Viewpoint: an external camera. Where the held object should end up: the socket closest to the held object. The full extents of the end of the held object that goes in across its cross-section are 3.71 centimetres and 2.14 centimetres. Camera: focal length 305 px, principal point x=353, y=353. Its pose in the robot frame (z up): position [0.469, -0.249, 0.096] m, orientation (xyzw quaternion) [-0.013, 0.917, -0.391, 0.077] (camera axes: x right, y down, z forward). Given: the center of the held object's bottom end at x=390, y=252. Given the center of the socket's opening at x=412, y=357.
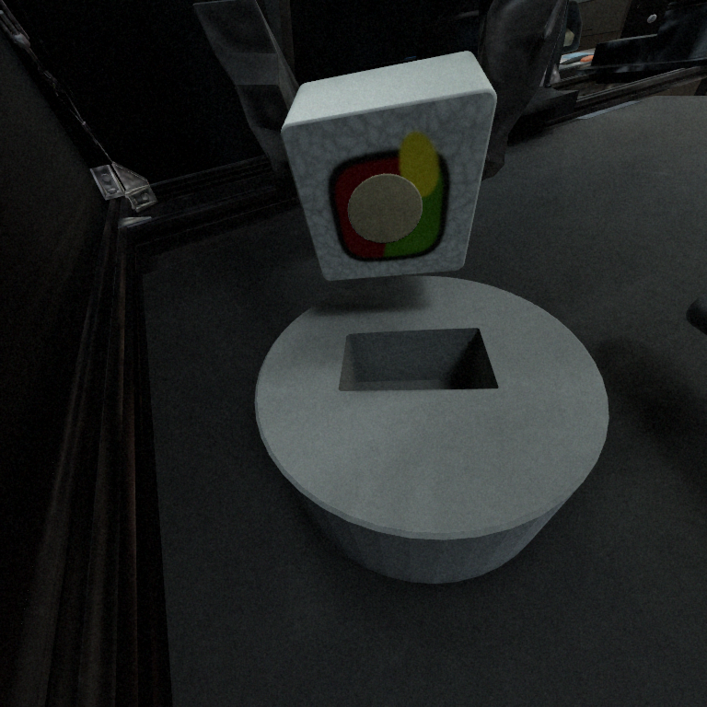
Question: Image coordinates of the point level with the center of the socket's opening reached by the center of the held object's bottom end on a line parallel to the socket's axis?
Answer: x=393, y=306
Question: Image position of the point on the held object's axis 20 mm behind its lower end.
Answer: x=385, y=180
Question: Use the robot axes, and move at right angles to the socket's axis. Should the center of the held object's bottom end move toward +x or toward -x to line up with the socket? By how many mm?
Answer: -x, 5 mm
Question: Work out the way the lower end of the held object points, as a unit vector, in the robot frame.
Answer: [-0.01, -0.21, -0.98]
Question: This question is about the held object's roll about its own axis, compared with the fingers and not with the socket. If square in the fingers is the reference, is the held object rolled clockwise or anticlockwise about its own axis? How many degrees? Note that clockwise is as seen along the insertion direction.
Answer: anticlockwise, 1°
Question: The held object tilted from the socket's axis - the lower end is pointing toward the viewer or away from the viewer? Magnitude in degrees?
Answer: away, 12°
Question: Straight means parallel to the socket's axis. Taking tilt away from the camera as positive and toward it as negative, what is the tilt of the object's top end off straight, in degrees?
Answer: -12°
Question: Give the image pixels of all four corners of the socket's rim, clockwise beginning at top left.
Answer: x=346, y=333, x=478, y=327, x=499, y=388, x=338, y=391
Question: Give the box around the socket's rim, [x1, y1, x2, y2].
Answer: [338, 327, 499, 391]
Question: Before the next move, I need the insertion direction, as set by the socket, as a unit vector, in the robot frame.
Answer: [0.00, 0.00, -1.00]
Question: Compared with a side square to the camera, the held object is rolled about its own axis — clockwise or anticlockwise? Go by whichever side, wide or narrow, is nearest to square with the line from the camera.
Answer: clockwise
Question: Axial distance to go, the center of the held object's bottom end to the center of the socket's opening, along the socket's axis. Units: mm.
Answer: 19 mm
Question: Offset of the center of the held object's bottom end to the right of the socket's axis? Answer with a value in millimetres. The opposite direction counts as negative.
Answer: -5
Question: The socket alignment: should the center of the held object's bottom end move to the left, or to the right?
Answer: right
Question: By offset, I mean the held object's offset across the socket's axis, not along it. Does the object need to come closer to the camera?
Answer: Yes.
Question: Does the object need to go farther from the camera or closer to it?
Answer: Closer to the camera, by 24 mm.
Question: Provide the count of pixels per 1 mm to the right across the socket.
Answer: 3.8
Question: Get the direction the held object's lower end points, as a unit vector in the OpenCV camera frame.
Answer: [0.15, 0.56, 0.82]
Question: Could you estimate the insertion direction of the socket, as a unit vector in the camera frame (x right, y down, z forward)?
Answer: [0.13, 0.72, 0.68]
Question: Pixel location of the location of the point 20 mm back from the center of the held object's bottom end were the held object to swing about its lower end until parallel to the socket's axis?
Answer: x=386, y=173
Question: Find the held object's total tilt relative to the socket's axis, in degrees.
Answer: 12°
